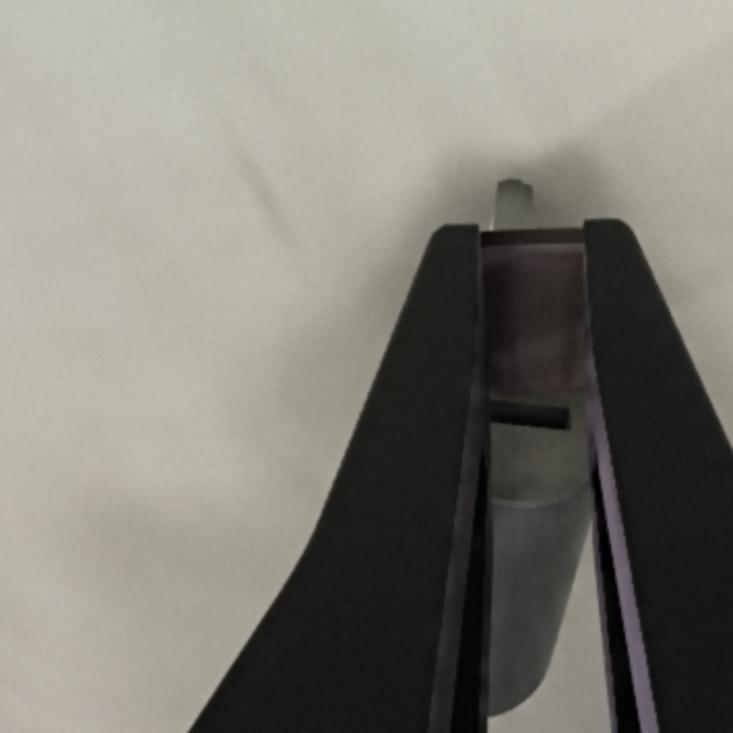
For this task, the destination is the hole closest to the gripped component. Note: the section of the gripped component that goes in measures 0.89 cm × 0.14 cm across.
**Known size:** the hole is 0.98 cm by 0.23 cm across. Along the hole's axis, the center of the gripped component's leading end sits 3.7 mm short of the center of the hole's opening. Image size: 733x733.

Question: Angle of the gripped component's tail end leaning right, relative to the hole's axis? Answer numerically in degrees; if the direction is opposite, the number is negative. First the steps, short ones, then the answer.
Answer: Leading end at (539, 388)
20 mm back along its center line: (527, 238)
If it were straight, that would be at (579, 214)
The difference has a component of 45.4 px left
At about 13.69 px/mm, that's 45.4 / 13.69 = 3.3 mm
Its tail end leans asin(3.3 / 20) = 9° that way, so its leading end points right
Answer: -9
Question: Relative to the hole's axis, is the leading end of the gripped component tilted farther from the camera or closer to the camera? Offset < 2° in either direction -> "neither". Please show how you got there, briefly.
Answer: If it were straight, the gripped component would be seen about 40° from end-on
It's seen about 32° from end-on
Its tail end leans 40 - 32 = 8° closer to the camera, so its leading end points farther from the camera
Answer: farther
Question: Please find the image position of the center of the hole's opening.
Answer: (512, 413)
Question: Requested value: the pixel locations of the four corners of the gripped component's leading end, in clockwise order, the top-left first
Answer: (488, 382), (590, 379), (591, 394), (488, 396)
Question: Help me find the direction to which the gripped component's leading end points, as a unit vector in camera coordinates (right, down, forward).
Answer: [0.08, 0.71, 0.70]
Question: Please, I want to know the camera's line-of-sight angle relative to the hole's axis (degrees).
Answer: 39
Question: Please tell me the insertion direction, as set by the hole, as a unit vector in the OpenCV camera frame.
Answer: [-0.12, 0.79, 0.61]
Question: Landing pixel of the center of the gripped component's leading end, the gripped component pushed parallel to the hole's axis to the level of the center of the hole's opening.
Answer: (533, 416)
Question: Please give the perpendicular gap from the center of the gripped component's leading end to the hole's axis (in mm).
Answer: 1.7
